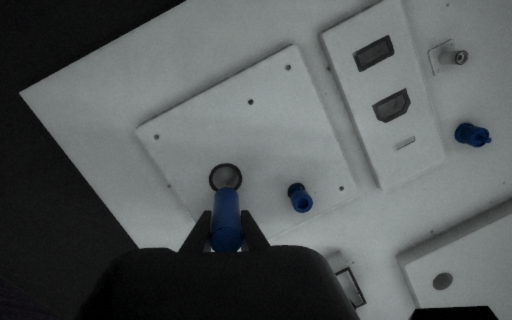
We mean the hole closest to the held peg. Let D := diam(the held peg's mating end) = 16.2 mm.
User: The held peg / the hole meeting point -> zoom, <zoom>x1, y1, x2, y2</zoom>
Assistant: <zoom>160, 120, 280, 240</zoom>
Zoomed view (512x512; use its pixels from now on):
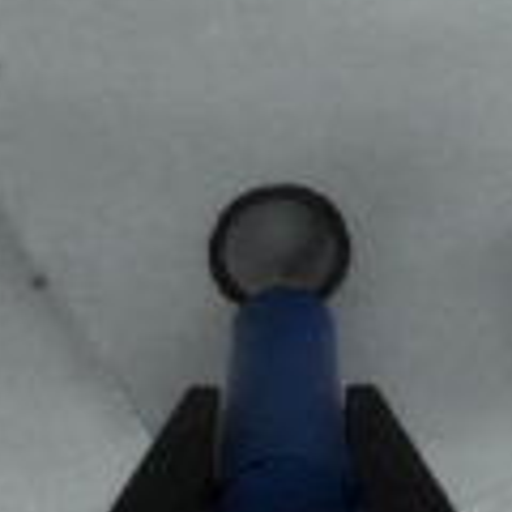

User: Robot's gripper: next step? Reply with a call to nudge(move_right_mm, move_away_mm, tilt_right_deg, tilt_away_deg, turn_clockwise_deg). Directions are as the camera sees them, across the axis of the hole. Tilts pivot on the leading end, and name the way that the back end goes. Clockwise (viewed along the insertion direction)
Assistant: nudge(0.0, -10.7, 1, 1, 0)
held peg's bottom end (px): (283, 334)
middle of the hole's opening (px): (279, 252)
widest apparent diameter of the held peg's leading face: 107 px
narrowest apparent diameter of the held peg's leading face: 97 px
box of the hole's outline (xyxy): [223, 200, 335, 303]
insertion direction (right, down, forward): [-0.11, -0.31, 0.94]
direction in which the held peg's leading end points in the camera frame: [-0.09, -0.30, 0.95]
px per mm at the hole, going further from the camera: 6.1
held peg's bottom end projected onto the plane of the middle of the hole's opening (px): (282, 316)
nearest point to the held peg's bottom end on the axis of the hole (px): (280, 269)
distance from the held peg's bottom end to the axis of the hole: 10.7 mm
